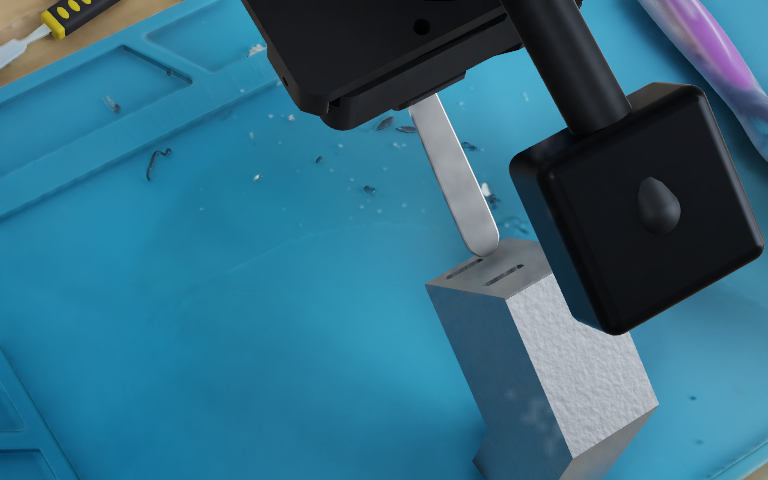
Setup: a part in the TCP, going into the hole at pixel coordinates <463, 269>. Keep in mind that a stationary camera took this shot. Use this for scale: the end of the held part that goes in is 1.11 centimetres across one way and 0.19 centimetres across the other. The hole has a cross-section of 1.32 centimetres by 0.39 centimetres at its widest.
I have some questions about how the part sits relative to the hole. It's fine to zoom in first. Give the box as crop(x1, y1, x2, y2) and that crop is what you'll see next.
crop(370, 120, 540, 290)
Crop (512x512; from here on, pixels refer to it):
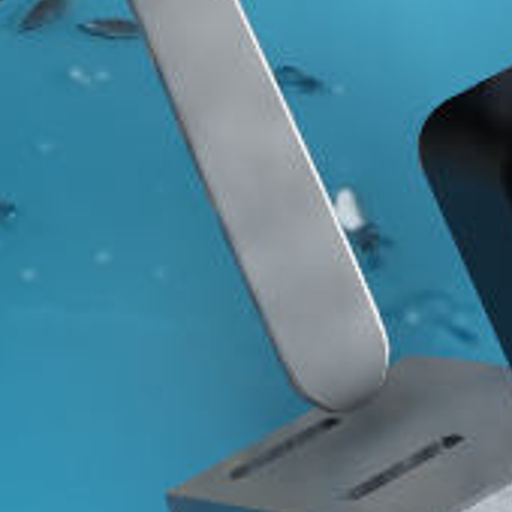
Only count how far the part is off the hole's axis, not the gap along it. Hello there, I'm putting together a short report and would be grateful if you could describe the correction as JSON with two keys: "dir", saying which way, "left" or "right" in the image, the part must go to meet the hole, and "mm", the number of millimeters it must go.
{"dir": "left", "mm": 8.5}
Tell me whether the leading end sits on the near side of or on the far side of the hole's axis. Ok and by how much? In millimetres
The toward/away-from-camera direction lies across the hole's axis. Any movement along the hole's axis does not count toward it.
near side, 4.8 mm
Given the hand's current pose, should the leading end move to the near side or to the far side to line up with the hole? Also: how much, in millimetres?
far side, 4.8 mm
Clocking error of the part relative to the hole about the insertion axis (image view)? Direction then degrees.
CW 8.6 deg
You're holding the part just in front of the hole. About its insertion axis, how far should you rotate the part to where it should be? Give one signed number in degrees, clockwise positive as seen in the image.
-8.6°
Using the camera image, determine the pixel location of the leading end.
x=358, y=405
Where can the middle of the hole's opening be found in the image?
x=282, y=448
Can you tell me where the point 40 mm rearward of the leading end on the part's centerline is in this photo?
x=199, y=38
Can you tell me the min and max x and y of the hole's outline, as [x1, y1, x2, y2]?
[223, 417, 340, 480]
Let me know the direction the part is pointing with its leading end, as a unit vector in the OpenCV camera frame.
[0.40, 0.87, 0.29]
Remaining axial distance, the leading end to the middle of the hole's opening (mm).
2.2 mm
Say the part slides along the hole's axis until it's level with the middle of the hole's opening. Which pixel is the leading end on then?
x=367, y=426
